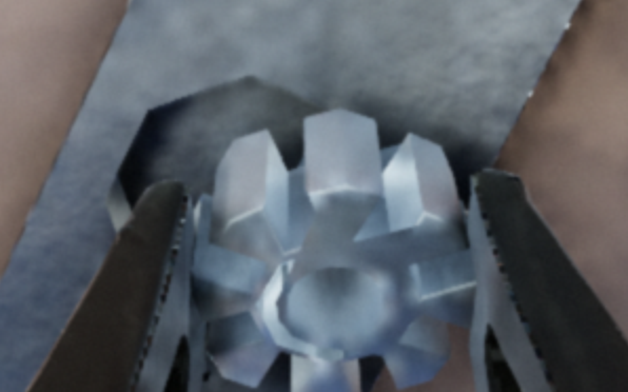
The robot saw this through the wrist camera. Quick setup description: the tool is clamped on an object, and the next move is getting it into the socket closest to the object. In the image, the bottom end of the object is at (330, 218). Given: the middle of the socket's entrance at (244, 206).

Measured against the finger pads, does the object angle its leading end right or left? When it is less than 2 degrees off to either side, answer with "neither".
neither
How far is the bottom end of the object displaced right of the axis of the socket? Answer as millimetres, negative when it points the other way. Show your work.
Leading end at (330, 218), socket at (244, 206)
Gap along the axis ≈ 5.0 mm
Pushed straight in, it lands at (329, 196)
Its miss has a component of 85.0 px right
Scale that way ≈ 8.12 px/mm
Offset = 85.0 / 8.12 = 10.5 mm
Answer: 10.5
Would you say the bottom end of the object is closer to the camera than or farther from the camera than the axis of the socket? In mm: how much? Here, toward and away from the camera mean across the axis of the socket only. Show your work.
Leading end at (330, 218), socket at (244, 206)
Gap along the axis ≈ 5.0 mm
Pushed straight in, it lands at (329, 196)
Its miss has a component of 11.2 px closer to the camera
Scale that way ≈ 7.56 px/mm
Offset = 11.2 / 7.56 = 1.5 mm
Answer: closer, 1.5 mm
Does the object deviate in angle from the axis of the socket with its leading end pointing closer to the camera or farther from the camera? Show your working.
If it were straight, the object would be seen about 31° from end-on
It's seen about 45° from end-on
Its rear end leans 45 - 31 = 14° farther from the camera, so its leading end points closer to the camera
Answer: closer
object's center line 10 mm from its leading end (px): (334, 289)
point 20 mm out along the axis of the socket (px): (232, 313)
